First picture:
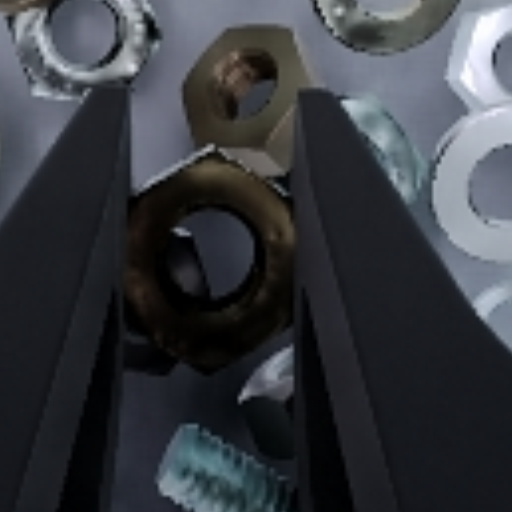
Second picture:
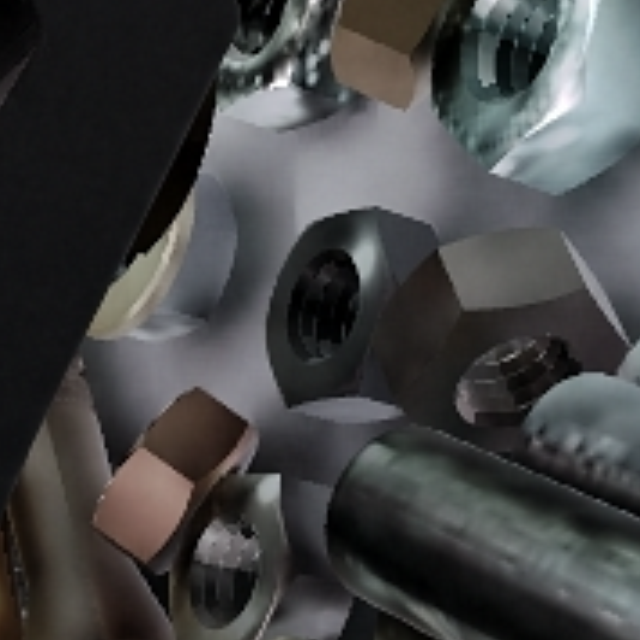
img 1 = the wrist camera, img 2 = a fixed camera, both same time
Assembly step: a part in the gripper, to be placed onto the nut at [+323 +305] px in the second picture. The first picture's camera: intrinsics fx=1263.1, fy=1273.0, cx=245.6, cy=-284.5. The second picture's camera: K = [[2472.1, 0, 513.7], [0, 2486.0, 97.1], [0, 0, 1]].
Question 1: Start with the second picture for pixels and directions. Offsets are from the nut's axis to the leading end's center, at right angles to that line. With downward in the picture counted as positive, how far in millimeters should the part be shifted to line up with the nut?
+7.6 mm

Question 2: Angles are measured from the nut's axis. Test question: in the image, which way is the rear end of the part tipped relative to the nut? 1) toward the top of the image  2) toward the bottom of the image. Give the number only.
2

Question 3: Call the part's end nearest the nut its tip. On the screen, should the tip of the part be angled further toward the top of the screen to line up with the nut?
No

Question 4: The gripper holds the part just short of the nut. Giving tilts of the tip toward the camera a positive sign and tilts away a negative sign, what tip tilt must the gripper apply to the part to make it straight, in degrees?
-6°

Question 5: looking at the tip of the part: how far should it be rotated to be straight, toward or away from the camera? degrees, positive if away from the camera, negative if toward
+6°
